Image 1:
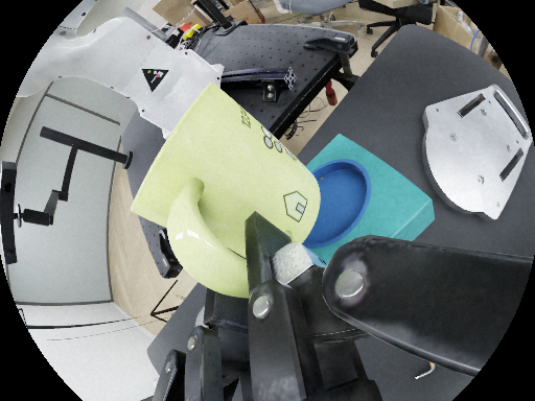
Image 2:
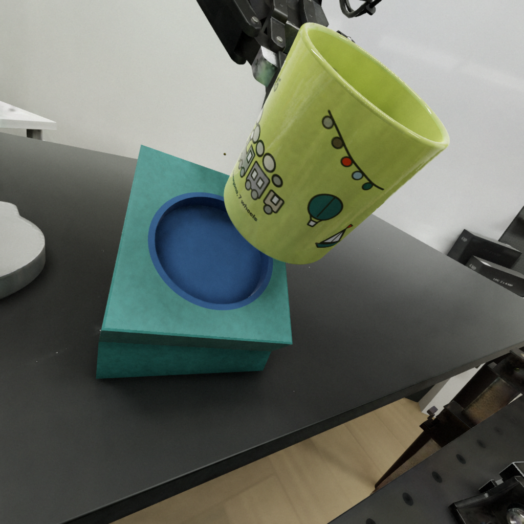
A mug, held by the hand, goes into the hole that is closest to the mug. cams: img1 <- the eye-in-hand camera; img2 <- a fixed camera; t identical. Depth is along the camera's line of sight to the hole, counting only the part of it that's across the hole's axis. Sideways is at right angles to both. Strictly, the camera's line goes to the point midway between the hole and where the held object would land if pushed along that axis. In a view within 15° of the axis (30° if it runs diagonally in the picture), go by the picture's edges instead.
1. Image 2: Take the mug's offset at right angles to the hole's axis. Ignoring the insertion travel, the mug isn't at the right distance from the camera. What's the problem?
It's too far from the camera.
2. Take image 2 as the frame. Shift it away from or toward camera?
Toward
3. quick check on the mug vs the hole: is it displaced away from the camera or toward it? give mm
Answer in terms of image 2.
away from the camera, 29.8 mm
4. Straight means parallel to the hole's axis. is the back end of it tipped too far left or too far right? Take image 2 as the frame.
left
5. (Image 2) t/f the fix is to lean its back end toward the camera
true
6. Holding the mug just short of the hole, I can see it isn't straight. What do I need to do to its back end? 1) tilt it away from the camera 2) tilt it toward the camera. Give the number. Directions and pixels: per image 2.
2
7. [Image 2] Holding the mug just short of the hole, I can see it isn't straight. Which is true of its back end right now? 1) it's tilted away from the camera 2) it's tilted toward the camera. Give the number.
1
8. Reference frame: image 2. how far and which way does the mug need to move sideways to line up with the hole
17.7 mm left
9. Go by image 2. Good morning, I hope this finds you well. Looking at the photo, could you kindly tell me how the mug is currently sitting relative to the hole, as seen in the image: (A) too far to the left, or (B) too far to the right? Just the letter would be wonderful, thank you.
B
